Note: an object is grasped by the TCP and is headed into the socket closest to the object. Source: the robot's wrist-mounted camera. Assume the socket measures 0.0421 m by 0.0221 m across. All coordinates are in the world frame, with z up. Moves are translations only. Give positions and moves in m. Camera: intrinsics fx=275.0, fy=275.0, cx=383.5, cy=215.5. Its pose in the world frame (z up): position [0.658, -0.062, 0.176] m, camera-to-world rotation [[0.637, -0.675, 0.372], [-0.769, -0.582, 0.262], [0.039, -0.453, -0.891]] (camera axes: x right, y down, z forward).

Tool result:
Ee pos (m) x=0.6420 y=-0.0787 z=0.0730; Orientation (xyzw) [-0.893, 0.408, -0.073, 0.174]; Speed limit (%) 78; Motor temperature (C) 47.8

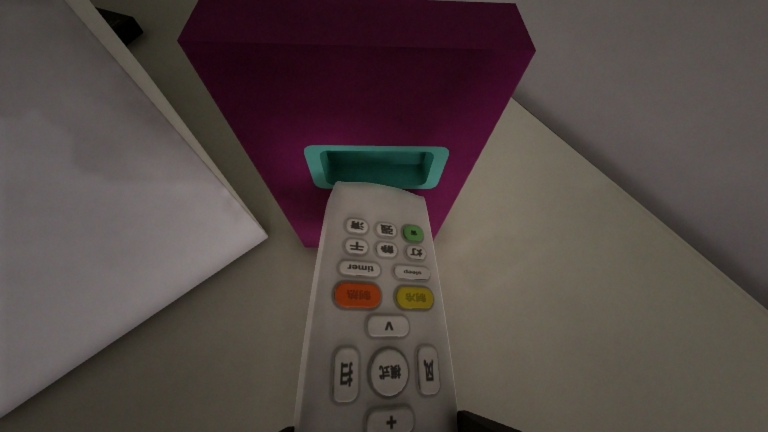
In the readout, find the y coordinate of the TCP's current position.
-0.0787
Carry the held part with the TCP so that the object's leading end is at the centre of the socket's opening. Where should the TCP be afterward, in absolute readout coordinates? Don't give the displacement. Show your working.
Now at x=0.6420 y=-0.0787 z=0.0730
Move by x=0.0030 y=0.0023 z=0.0122
x: 0.6420 + 0.0030 = 0.6450
y: -0.0787 + 0.0023 = -0.0764
z: 0.0730 + 0.0122 = 0.0852
Final answer: x=0.6450 y=-0.0764 z=0.0852
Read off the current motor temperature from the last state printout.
47.8 C
